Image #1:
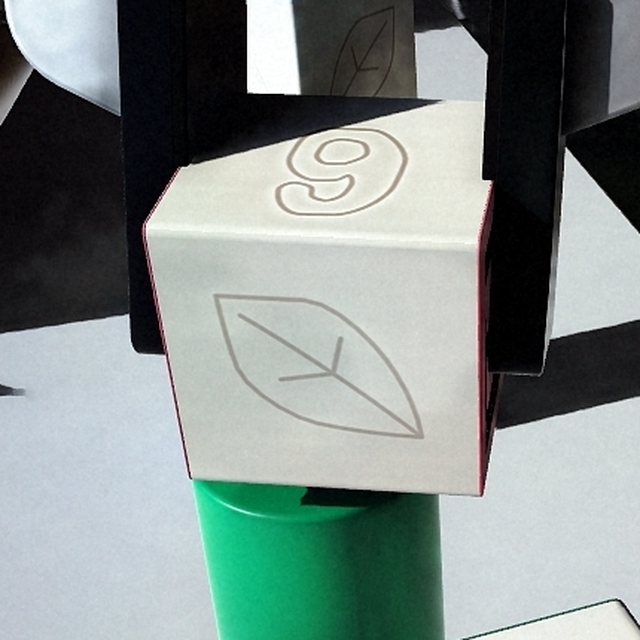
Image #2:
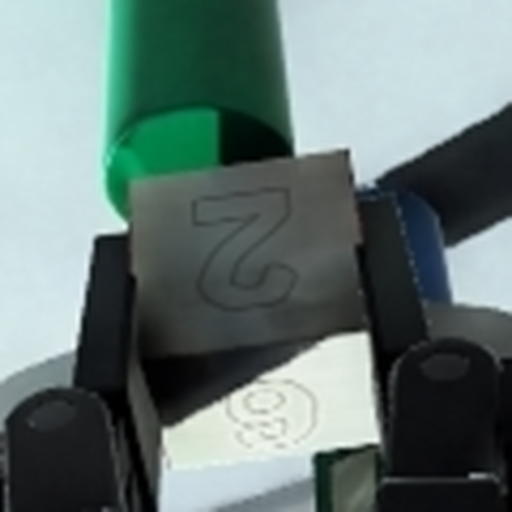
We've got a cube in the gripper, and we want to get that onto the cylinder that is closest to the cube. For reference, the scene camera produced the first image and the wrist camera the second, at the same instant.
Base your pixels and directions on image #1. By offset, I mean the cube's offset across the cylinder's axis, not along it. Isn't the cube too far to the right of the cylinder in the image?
Yes
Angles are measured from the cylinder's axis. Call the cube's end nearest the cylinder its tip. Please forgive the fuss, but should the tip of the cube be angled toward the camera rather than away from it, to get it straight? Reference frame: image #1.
Yes
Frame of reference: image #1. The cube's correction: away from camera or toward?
Away from the camera.
